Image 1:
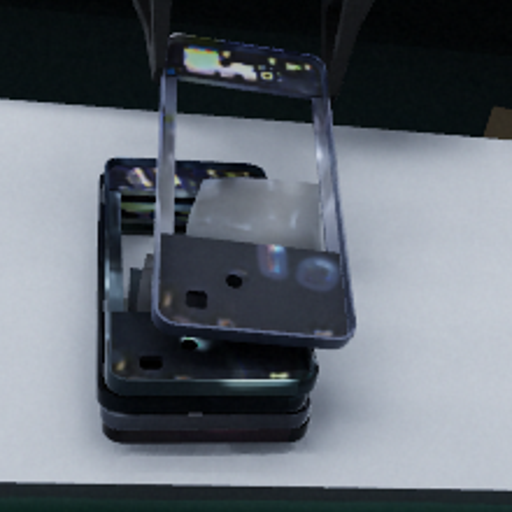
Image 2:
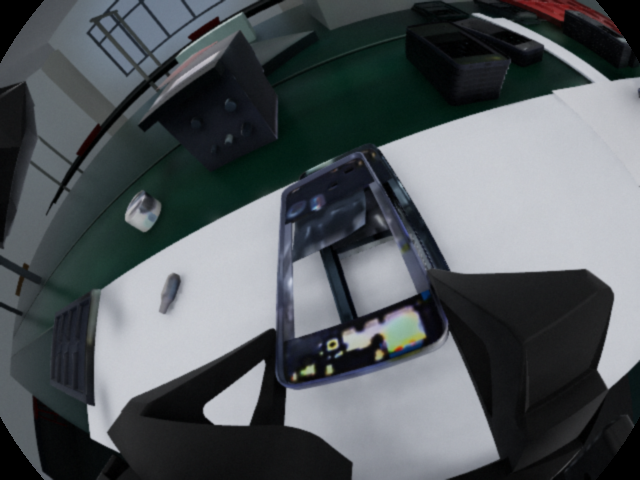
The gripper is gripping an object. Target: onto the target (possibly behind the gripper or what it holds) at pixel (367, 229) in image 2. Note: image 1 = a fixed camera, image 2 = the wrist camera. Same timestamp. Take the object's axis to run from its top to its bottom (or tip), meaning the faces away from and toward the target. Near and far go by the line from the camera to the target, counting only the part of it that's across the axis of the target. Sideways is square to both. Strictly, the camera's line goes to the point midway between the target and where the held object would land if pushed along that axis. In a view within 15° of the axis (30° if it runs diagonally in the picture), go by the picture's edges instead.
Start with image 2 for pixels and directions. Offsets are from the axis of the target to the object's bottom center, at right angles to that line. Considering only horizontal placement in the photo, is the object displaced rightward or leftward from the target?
It's displaced leftward.
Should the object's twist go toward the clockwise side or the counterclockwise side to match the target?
counterclockwise
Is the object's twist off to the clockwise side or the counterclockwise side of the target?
clockwise
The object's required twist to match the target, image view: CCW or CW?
CCW
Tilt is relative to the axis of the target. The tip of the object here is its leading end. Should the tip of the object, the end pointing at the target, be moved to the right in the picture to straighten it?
No
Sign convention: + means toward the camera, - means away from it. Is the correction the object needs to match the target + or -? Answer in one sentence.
The correction is -.
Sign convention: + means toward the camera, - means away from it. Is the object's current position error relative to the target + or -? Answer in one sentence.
The error is +.
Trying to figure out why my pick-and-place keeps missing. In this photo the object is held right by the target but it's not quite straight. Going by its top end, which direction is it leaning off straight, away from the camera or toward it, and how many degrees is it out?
Away from the camera, 18°
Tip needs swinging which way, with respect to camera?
Away from the camera.
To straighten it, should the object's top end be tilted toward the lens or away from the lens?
Toward the lens, 18 degrees.
